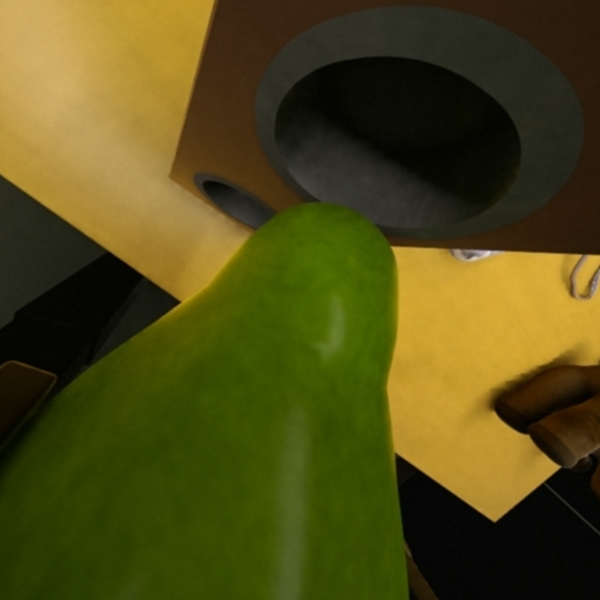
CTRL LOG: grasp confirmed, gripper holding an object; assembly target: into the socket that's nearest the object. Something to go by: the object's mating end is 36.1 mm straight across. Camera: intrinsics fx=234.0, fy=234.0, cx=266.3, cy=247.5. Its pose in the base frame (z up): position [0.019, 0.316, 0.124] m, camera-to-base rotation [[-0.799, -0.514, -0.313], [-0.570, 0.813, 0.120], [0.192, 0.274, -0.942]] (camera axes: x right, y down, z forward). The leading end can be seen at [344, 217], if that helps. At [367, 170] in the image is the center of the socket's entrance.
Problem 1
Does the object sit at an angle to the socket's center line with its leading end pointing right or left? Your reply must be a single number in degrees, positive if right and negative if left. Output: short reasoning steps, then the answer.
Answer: Leading end at [344, 217]
50 mm back along its center line: [234, 442]
If it were straight, that would be at [232, 441]
The difference has a component of 1.8 px right
At about 5.62 px/mm, that's 1.8 / 5.62 = 0.3 mm
Its rear end leans asin(0.3 / 50) = 0° that way
Answer: 0
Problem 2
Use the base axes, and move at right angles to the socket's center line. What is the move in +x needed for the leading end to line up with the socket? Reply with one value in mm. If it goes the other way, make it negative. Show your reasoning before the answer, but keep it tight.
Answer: Move right ≈ 0.0 mm, along [-0.85, -0.17, 0.51]
Move away from the camera ≈ -13.4 mm, along [-0.53, 0.27, -0.80]
x: 0.0 × -0.85 + -13.4 × -0.53 = 7.1 mm
Answer: 7.1
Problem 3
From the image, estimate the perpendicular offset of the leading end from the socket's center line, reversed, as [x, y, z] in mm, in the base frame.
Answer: [7.1, -3.7, 10.7]
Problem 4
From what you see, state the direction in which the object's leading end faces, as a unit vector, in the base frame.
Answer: [0.01, -0.95, -0.32]
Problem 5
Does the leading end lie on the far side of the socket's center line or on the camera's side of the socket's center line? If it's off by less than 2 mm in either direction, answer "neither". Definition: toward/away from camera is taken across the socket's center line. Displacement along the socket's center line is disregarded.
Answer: far side
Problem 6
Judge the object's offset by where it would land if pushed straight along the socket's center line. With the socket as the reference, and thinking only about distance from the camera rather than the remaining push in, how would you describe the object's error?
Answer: Further from the camera than the target
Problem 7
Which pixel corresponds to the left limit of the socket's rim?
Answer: [274, 136]
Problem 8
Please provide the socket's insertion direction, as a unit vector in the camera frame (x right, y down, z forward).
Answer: [0.48, -0.86, 0.19]
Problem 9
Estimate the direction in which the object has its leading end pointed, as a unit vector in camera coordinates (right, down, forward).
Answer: [0.47, -0.86, 0.19]
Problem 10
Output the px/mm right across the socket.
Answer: 5.9
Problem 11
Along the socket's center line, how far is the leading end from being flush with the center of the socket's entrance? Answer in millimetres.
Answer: 3.3 mm
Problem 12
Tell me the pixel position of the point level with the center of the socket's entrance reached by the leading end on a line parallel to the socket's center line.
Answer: [350, 205]
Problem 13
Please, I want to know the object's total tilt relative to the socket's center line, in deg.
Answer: 0°
